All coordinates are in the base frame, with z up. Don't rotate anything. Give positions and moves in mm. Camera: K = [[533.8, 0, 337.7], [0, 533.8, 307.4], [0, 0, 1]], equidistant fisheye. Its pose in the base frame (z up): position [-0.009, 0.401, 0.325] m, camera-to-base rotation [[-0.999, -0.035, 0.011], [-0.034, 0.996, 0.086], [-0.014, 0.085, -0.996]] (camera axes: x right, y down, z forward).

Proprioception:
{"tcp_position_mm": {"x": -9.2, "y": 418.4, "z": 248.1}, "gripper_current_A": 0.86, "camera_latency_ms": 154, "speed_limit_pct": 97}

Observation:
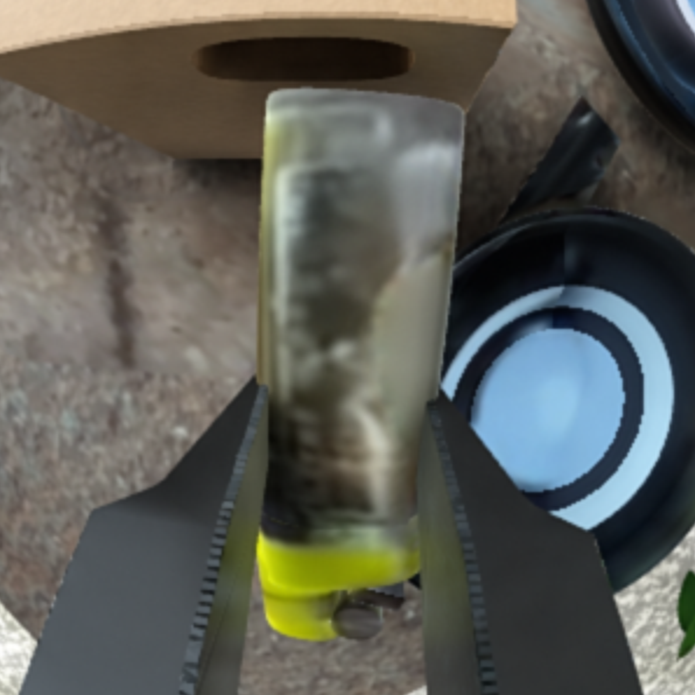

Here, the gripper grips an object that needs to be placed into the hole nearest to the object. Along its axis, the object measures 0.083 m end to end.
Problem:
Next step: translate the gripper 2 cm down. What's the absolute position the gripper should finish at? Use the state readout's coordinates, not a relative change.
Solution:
{"x": -9.2, "y": 418.4, "z": 228.1}

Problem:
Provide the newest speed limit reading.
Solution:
97%

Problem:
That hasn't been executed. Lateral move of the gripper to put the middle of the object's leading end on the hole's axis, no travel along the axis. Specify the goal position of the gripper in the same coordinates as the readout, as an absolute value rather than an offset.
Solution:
{"x": -1.3, "y": 418.3, "z": 250.0}
